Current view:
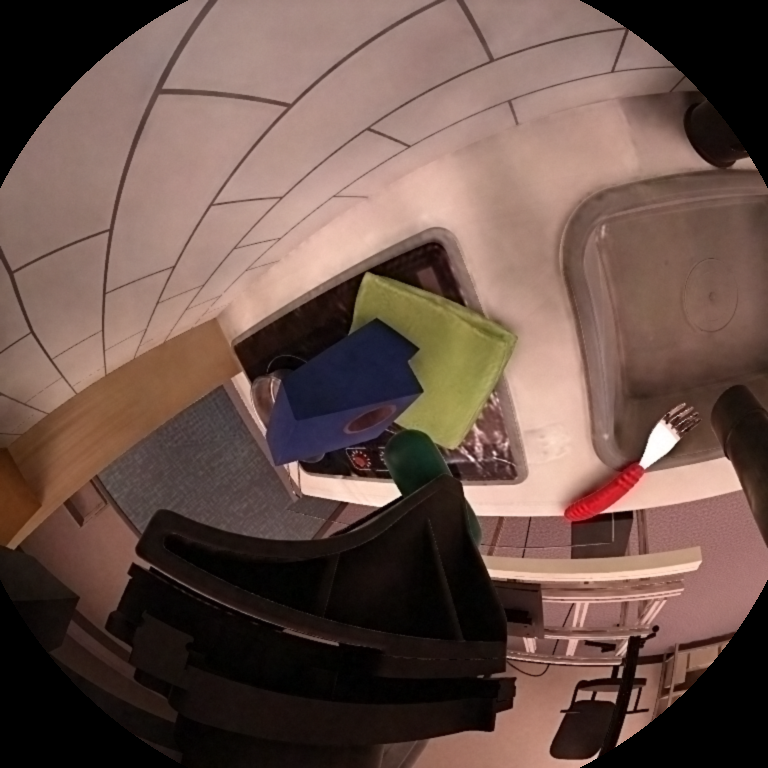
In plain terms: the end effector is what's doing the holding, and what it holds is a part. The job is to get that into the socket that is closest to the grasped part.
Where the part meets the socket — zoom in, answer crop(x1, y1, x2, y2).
crop(270, 310, 480, 520)
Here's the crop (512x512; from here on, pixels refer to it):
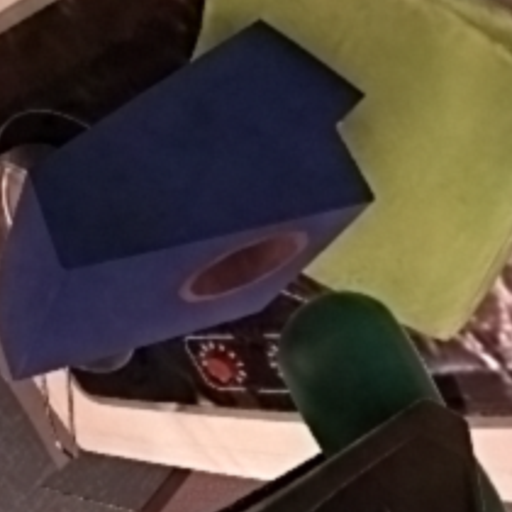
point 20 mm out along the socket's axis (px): (282, 346)
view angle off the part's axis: 81 degrees
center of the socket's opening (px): (244, 267)
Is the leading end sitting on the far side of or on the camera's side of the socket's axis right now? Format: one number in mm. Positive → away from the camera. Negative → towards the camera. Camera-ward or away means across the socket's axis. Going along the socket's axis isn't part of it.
-14.4
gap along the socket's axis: 16.5 mm
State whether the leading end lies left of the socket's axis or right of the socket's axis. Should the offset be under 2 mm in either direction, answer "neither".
right
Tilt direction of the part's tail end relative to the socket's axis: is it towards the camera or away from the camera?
away
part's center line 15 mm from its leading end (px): (347, 364)
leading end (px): (311, 299)
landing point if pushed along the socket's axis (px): (276, 230)
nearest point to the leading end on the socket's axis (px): (275, 332)
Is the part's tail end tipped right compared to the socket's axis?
yes
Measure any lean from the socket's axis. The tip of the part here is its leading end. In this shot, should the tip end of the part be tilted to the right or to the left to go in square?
It should be tilted to the right.
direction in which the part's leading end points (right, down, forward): [-0.46, -0.83, 0.32]
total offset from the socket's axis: 17.5 mm
